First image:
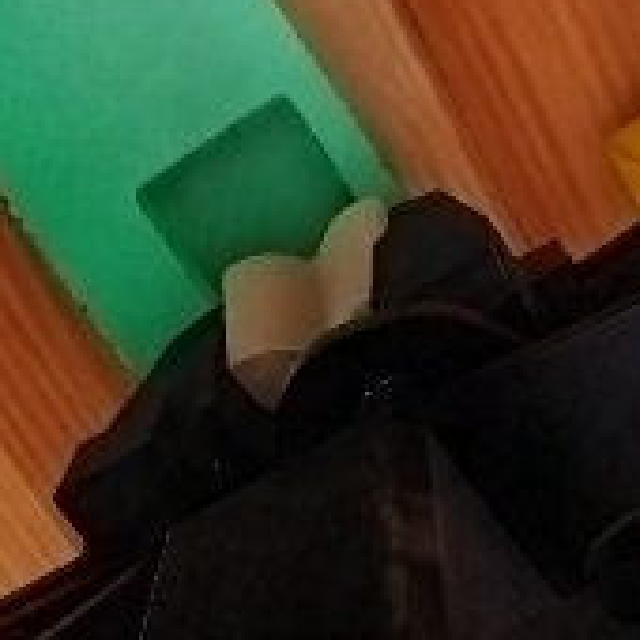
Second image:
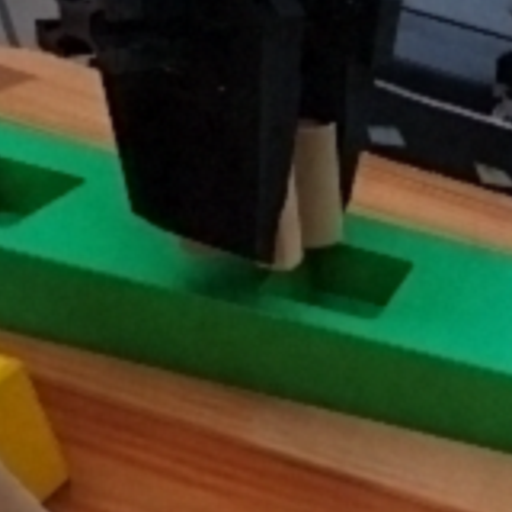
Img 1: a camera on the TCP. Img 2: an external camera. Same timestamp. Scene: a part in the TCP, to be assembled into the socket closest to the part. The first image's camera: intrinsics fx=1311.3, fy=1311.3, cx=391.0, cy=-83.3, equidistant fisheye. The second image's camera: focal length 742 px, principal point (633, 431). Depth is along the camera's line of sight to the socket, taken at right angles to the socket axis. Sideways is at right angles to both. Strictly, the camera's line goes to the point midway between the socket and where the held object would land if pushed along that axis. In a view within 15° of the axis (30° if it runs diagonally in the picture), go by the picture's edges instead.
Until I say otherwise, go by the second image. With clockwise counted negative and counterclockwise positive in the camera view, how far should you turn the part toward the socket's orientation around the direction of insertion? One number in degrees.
+4°
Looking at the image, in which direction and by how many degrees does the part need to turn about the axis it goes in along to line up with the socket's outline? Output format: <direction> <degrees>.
counterclockwise 4
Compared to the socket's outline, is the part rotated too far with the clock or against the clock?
with
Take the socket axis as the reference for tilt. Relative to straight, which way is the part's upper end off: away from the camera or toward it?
Its upper end is off away from the camera.
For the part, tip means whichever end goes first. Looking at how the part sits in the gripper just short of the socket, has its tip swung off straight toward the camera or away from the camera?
Its tip has swung 12° toward the camera.
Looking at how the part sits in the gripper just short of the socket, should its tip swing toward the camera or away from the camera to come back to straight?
Its tip should swing 12° away from the camera.
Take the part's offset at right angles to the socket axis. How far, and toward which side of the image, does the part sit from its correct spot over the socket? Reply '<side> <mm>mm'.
left 15mm
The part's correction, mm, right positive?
15 mm
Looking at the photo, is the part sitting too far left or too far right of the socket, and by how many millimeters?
Too far left, 15 mm
